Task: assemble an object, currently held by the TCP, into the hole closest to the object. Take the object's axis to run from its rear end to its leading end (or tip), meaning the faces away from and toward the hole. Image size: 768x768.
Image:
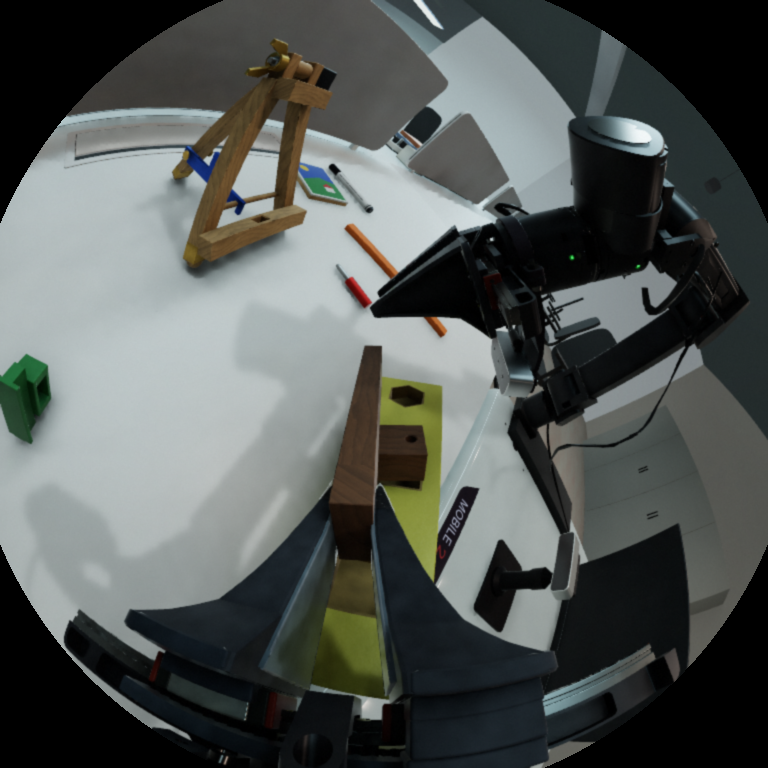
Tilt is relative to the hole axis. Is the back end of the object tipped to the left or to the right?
left
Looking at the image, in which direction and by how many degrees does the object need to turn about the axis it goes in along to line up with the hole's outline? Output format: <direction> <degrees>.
clockwise 9
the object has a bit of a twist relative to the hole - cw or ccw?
ccw
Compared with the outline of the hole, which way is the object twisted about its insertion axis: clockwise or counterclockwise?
It's twisted counterclockwise.
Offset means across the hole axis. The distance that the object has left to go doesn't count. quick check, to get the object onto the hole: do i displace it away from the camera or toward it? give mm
away from the camera, 5 mm
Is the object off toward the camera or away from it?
toward
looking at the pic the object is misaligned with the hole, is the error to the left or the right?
to the right
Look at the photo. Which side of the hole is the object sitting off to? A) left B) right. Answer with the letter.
B
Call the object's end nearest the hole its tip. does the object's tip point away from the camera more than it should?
no
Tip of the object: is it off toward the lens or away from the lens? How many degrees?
Toward the lens, 8°
